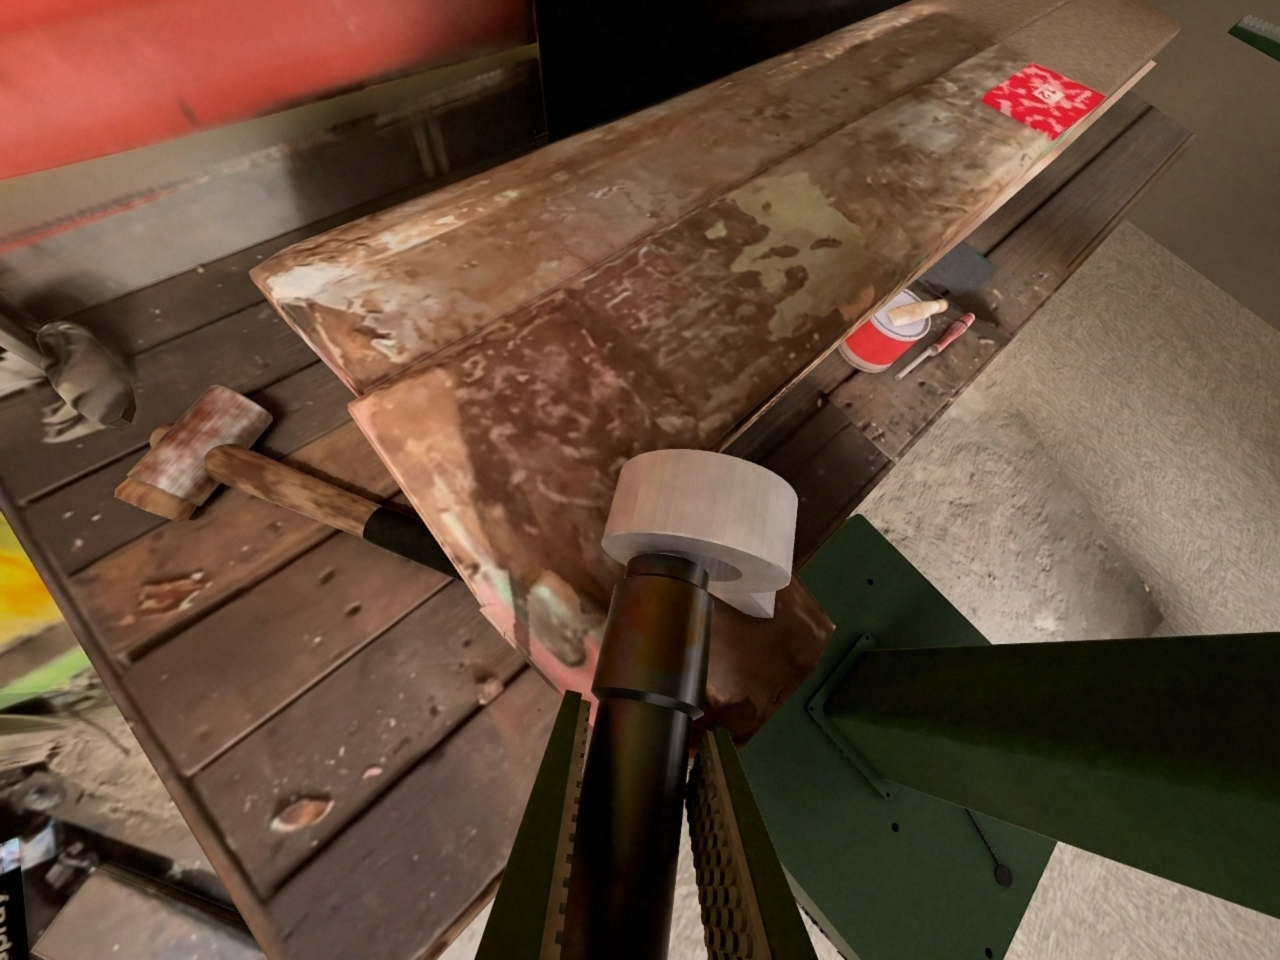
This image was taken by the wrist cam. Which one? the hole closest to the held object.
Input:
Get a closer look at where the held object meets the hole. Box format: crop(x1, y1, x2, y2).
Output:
crop(370, 300, 1030, 960)
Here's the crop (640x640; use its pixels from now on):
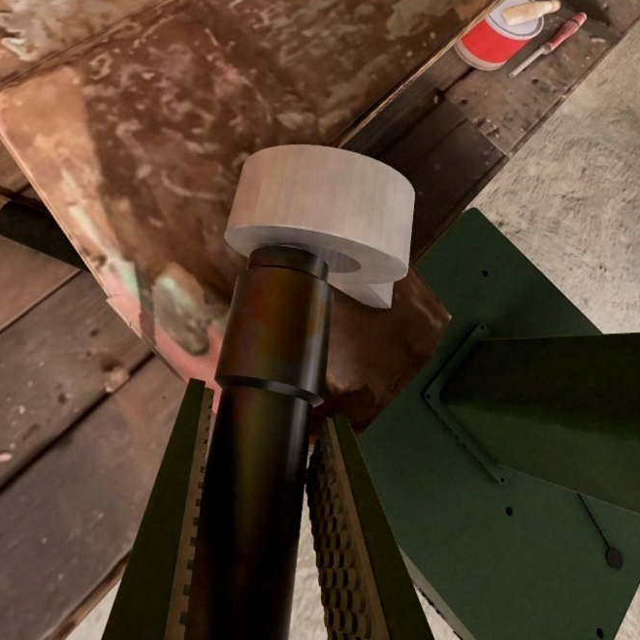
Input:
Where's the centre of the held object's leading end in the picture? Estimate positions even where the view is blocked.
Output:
(289, 259)
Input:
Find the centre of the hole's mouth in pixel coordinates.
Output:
(312, 258)
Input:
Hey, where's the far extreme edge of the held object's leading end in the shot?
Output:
(287, 274)
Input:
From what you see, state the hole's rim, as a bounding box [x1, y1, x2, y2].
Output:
[265, 242, 360, 273]
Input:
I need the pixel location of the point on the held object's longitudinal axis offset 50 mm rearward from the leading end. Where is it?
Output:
(264, 412)
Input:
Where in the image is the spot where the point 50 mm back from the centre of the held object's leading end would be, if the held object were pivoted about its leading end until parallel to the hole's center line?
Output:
(258, 412)
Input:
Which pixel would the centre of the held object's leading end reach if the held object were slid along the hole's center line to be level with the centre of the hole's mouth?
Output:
(290, 253)
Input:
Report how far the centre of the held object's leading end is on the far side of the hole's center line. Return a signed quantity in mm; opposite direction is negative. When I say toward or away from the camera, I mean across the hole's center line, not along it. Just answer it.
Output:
0
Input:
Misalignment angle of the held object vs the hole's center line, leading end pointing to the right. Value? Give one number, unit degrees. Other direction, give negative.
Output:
-2
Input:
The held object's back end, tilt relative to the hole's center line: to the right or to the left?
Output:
Right
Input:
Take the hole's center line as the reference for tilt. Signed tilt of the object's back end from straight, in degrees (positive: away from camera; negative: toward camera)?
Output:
-11°
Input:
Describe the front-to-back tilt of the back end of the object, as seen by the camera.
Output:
Leaning toward the camera
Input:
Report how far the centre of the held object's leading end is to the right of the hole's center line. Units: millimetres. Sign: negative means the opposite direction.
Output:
-8
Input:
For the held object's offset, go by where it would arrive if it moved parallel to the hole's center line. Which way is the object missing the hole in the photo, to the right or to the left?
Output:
It's missing it to the left.
